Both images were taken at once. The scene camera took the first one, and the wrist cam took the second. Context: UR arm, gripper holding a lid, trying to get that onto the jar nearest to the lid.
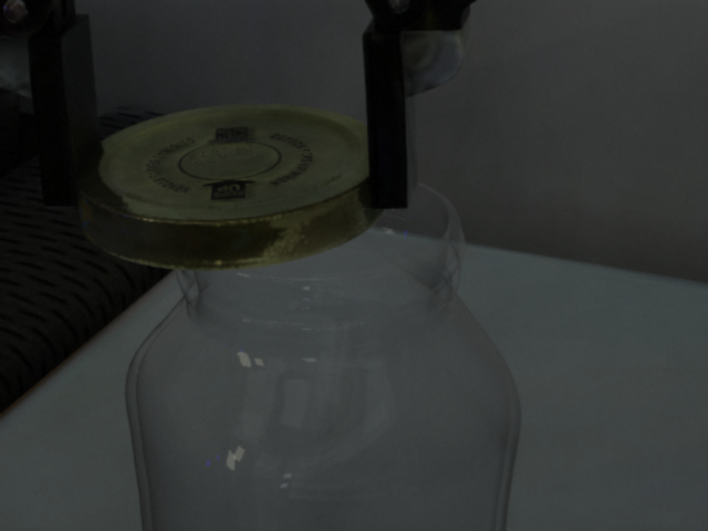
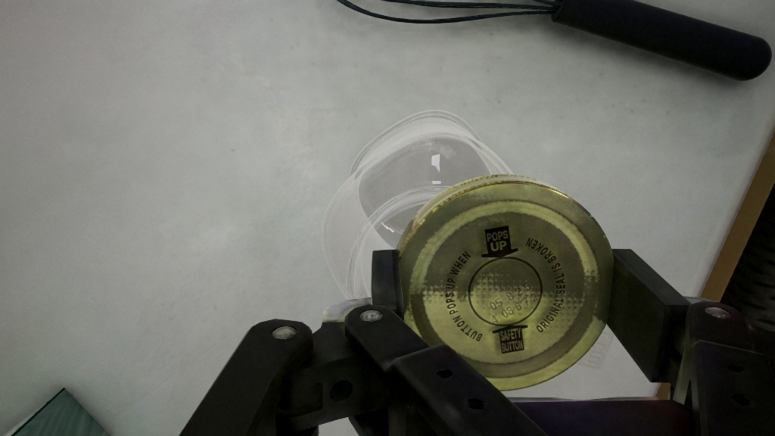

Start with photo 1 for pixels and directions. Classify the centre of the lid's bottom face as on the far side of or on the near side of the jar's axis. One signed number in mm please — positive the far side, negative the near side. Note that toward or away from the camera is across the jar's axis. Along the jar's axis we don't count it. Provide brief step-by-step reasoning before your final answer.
Photo 1: leading end at [235, 205], jar at [317, 216]
Photo 2: leading end at [496, 278], jar at [441, 287]
Let g be the gap along the axis, d the offset away from photo 1's camera, and s the offset to the right in photo 1
s ≈ -17.4 mm
In photo 1 it looks 2.6 mm out along the axis: 0.91 g + 0.41 d + 0.01 s = 2.6
In photo 2 it looks -0.3 mm out along the axis: 0.38 g + 0.92 d + 0.02 s = -0.3
Solving: g = 3.7 mm, d = -1.5 mm
Answer: -1.5
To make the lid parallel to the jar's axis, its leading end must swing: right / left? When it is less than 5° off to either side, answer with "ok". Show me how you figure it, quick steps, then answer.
Leading end at [235, 205]
10 mm back along its center line: [231, 161]
If it were straight, that would be at [234, 161]
The difference has a component of 2.6 px left
At about 4.79 px/mm, that's 2.6 / 4.79 = 0.5 mm
Its tail end leans asin(0.5 / 10) = 3° that way, so its leading end points right
Answer: ok
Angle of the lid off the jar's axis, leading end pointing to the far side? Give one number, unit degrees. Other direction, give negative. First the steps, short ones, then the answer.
If it were straight, the lid would be seen about 66° from end-on
It's seen about 67° from end-on
Its tail end leans 67 - 66 = 1° to the far side, so its leading end points to the near side
Answer: -1
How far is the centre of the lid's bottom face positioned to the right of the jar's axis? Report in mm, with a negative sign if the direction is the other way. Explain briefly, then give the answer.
Leading end at [235, 205], jar at [317, 216]
Gap along the axis ≈ 3.7 mm
Pushed straight on, it lands at [235, 220]
Its miss has a component of 81.9 px left
Scale that way ≈ 4.71 px/mm
Offset = 81.9 / 4.71 = 17.4 mm
Answer: -17.4
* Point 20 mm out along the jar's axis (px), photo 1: [316, 128]
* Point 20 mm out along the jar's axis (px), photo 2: [445, 314]
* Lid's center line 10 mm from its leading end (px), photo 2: [504, 291]
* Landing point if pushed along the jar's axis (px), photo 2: [494, 274]
